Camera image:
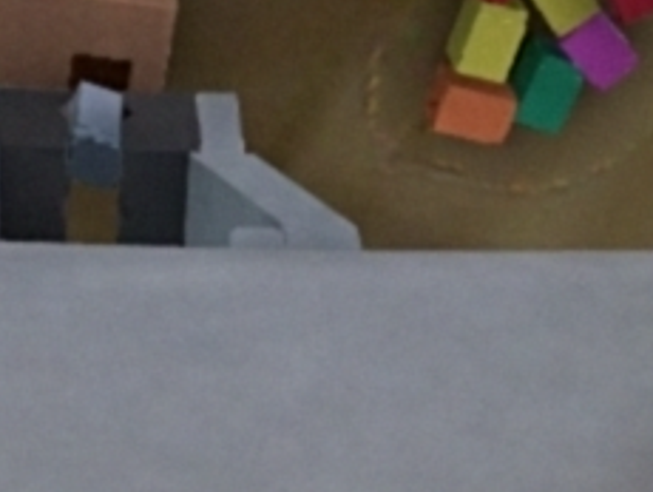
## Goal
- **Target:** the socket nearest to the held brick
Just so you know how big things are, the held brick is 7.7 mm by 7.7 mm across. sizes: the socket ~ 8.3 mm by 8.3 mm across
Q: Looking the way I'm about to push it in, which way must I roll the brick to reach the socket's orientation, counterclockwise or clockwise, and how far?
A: Counterclockwise, 12.6°.
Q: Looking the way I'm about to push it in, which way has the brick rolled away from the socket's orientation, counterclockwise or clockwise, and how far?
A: Clockwise, 12.6°.
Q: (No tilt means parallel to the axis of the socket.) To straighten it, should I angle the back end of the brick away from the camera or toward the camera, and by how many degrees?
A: Toward the camera, 8.4 degrees
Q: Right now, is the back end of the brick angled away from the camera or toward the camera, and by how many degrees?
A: Away from the camera, 8.4 degrees
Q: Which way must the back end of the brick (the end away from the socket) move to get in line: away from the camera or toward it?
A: Toward it
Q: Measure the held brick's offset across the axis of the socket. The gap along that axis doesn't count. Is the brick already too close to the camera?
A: No
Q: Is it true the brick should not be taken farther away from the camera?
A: Yes
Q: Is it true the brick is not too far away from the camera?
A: No
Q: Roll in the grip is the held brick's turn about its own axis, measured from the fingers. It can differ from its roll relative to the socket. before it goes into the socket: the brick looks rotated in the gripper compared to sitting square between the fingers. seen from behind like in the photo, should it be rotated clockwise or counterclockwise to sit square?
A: counterclockwise
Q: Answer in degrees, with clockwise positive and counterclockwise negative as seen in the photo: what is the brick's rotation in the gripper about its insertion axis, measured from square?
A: +19.5°
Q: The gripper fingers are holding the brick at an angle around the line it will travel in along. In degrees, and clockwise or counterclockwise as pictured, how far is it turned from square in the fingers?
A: 19.5 degrees, clockwise
